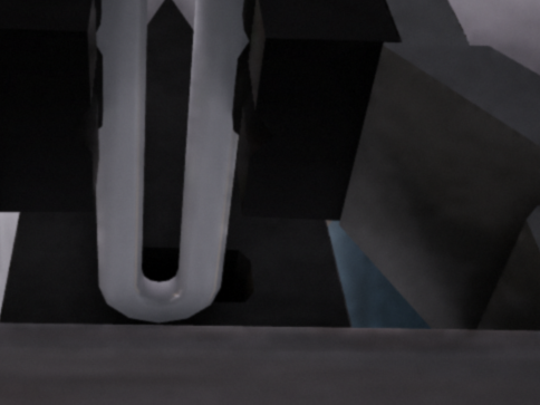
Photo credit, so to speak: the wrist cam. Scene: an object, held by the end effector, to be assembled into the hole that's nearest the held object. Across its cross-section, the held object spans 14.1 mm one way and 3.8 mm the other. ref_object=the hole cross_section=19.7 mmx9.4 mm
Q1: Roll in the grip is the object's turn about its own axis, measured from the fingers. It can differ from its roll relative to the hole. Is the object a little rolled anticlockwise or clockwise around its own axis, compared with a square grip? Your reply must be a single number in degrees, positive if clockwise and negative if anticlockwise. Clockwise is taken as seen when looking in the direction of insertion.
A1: -1
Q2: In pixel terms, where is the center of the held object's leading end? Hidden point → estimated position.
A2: (158, 315)
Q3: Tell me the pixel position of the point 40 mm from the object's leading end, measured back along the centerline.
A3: (170, 41)
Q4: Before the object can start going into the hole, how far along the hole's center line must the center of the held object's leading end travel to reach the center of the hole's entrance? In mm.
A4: 0.9 mm
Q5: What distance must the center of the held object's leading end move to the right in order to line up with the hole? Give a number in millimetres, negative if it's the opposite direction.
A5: 1.9
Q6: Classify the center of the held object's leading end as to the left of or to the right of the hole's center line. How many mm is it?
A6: left, 1.9 mm
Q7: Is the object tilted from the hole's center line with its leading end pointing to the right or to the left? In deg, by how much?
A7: right, 1 degree
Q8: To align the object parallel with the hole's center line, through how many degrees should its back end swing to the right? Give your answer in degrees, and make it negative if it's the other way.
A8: 1
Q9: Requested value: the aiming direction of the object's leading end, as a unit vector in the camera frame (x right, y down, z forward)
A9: [-0.05, 0.76, 0.65]
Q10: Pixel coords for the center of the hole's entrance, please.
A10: (177, 273)
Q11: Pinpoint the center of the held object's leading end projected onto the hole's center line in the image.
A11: (177, 268)
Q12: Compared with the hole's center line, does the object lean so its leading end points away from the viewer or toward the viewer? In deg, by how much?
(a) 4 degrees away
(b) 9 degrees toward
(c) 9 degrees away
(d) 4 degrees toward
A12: a
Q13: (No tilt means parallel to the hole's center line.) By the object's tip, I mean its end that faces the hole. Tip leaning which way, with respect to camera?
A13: Away from the camera.
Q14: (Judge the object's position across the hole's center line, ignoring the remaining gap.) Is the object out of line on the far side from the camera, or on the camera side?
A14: On the camera side, 8.2 mm.
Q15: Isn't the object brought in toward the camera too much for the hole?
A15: Yes
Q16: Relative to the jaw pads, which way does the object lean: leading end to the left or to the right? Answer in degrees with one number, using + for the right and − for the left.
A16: 0
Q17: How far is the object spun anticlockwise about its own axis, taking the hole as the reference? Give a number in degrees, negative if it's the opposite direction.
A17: 0
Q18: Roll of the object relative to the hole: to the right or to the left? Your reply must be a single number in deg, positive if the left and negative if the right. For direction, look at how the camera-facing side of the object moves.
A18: 0
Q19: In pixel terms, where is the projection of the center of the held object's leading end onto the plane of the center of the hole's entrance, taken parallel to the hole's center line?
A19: (157, 320)
